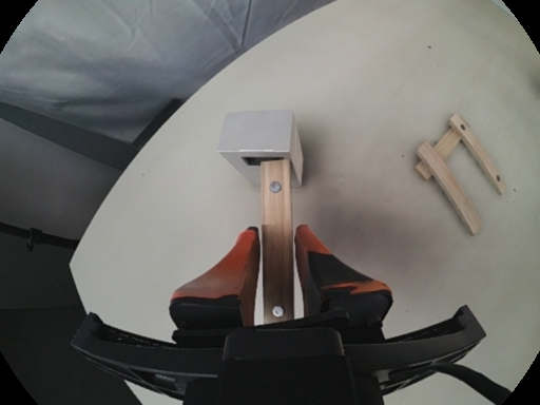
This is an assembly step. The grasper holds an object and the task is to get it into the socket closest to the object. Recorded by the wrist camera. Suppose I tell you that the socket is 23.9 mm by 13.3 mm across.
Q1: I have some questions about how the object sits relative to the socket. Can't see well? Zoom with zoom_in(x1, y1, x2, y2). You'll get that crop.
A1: zoom_in(210, 120, 330, 240)
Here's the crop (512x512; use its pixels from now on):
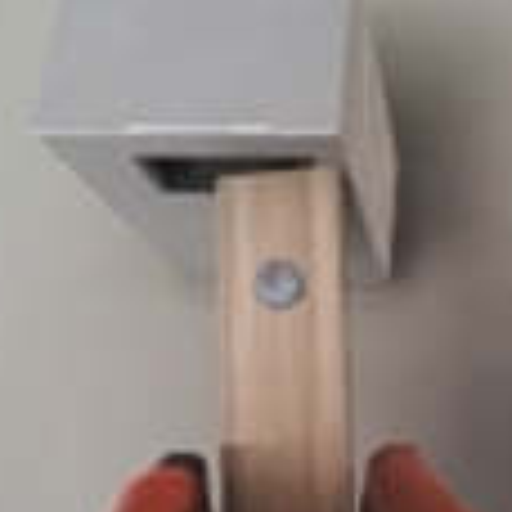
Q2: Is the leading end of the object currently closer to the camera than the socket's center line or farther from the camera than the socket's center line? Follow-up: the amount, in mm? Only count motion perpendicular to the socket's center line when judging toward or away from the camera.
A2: 4.5 mm closer
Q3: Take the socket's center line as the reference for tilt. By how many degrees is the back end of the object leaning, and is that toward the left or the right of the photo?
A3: 7.9°, toward the right.
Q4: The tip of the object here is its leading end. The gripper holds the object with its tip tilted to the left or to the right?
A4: The tip is tilted to the left.
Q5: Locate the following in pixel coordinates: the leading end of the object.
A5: (280, 179)
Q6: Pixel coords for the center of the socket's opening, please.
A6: (231, 176)
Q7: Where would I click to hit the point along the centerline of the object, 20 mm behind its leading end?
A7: (284, 305)
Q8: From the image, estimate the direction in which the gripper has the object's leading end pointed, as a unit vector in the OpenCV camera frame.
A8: [-0.02, -0.98, 0.21]
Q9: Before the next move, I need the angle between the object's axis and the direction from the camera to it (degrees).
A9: 66.9
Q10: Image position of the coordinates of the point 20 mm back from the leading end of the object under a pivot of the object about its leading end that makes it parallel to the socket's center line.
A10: (265, 305)
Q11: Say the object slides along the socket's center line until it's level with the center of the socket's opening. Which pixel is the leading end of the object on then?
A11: (281, 171)
